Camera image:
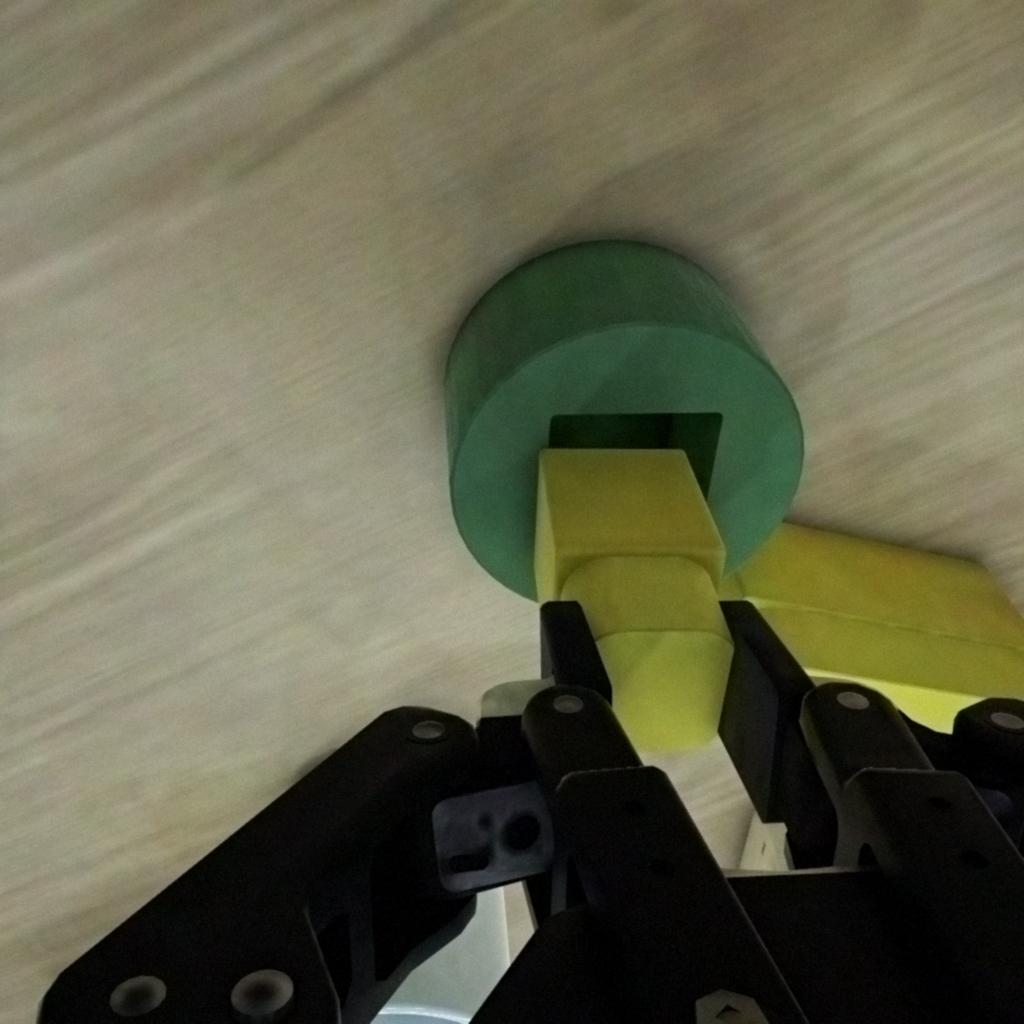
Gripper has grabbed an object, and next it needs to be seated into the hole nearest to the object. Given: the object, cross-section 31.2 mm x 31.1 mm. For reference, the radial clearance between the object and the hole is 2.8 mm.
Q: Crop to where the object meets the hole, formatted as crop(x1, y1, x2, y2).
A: crop(340, 300, 870, 830)
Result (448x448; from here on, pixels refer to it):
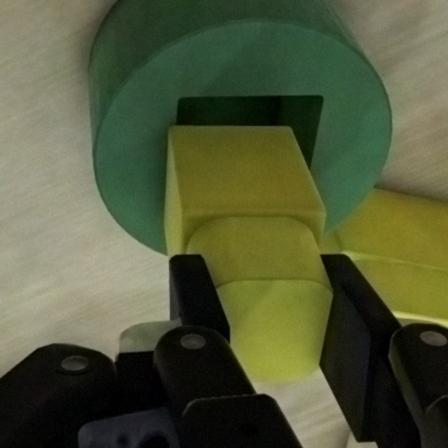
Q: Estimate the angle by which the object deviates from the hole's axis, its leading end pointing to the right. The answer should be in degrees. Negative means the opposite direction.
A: 1
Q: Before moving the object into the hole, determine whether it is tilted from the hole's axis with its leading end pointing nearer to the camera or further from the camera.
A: further
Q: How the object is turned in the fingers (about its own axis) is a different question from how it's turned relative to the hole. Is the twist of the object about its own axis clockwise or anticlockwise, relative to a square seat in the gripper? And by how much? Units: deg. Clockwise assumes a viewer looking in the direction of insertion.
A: 0°
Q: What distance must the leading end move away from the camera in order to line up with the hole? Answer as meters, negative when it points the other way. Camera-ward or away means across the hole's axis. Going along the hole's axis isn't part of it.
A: -0.0028
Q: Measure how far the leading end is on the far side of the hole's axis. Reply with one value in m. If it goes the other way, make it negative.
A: 0.0028
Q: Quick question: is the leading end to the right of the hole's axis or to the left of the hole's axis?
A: left
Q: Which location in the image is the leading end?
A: (225, 177)
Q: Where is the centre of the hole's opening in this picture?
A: (243, 156)
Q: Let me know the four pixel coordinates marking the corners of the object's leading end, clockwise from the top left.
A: (168, 124), (292, 125), (277, 226), (163, 226)
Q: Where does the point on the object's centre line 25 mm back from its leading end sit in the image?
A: (239, 234)
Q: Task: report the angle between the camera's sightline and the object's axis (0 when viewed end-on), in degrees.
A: 33
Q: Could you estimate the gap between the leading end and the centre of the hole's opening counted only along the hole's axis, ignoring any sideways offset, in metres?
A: 0.0028
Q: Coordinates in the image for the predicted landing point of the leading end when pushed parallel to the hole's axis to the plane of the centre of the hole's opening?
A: (223, 171)
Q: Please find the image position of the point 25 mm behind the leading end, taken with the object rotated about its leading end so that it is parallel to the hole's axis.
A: (243, 241)
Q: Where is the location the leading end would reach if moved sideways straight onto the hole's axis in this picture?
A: (245, 163)
